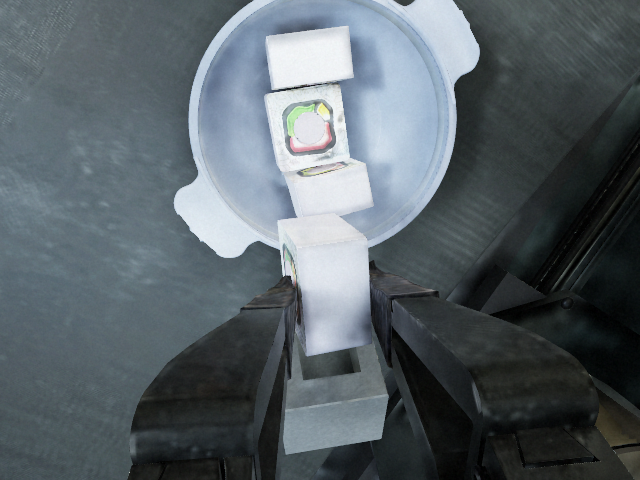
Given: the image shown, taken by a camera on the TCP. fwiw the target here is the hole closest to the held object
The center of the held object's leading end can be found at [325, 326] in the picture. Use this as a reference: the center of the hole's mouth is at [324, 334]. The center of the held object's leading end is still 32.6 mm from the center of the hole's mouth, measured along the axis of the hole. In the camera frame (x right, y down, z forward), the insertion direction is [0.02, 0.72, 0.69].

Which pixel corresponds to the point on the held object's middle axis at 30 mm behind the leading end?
[319, 247]

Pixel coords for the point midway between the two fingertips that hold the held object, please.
[328, 280]

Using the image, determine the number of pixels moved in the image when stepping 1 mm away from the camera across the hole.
1.9

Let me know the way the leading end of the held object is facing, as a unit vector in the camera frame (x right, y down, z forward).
[0.07, 0.96, 0.28]

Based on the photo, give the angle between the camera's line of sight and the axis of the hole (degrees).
35 deg

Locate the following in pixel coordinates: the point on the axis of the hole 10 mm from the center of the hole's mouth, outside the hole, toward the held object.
[324, 320]

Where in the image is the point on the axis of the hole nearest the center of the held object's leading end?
[323, 286]

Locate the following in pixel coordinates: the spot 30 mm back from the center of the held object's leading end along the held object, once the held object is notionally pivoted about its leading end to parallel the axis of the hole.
[323, 269]

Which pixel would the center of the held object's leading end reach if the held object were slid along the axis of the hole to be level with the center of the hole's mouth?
[326, 373]

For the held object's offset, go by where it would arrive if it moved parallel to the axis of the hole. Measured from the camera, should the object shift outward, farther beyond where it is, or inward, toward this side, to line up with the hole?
Outward

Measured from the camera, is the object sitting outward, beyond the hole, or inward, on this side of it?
Inward

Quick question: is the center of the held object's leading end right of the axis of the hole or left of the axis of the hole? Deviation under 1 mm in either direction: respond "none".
none

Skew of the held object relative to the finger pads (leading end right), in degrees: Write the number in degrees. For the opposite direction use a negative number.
1

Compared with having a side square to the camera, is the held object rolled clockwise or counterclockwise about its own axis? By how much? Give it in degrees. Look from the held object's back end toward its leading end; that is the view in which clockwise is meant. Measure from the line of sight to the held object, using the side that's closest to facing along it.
counterclockwise, 13 deg

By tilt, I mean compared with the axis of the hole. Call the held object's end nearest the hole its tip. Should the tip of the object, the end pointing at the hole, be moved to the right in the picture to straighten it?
No

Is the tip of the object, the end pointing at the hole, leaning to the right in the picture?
Yes

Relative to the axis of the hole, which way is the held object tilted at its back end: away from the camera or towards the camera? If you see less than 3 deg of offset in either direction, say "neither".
away

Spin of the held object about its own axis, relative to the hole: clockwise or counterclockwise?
counterclockwise

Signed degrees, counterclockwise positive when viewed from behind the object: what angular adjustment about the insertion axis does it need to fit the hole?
-7

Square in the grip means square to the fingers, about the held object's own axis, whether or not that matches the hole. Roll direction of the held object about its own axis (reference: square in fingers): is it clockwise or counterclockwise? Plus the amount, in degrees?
counterclockwise, 11 deg

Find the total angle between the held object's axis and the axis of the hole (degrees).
27 deg
